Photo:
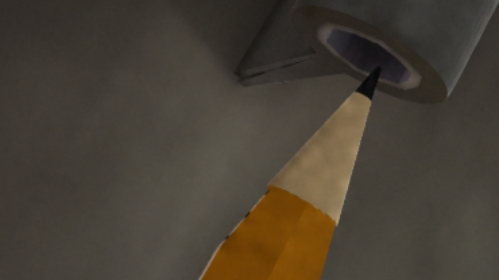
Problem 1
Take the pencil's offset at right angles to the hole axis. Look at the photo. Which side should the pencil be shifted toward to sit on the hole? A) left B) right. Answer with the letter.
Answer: A
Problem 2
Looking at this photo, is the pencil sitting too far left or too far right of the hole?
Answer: It's sitting too far right.
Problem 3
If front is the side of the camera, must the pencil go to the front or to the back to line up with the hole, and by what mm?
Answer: To the back, 2 mm.
